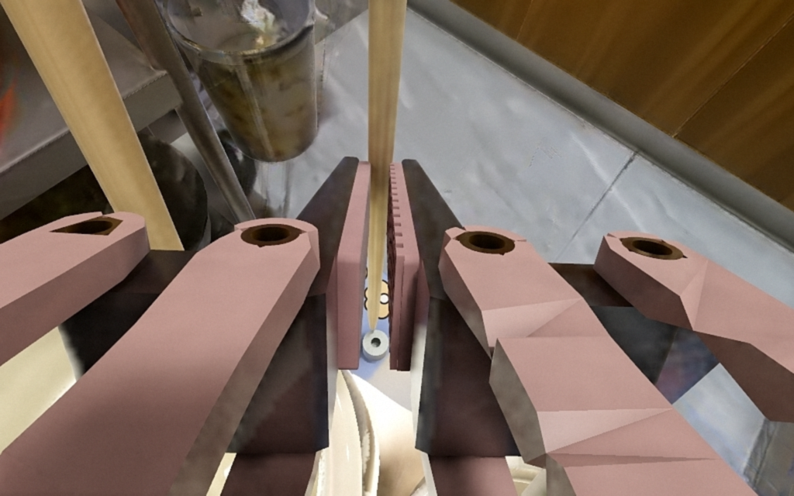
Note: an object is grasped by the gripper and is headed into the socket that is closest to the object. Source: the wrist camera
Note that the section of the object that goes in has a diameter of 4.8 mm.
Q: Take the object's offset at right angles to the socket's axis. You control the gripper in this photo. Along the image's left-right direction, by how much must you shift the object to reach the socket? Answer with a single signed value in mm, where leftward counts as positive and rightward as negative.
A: -2.0 mm

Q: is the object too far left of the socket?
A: yes

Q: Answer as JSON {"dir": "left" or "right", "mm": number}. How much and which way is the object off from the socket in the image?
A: {"dir": "left", "mm": 2.0}

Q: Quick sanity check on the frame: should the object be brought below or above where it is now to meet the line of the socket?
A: Below

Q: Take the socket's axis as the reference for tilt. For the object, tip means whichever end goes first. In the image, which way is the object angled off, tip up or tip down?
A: Tip down

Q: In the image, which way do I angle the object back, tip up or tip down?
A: Tip up

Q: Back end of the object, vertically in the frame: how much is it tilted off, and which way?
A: 2°, up
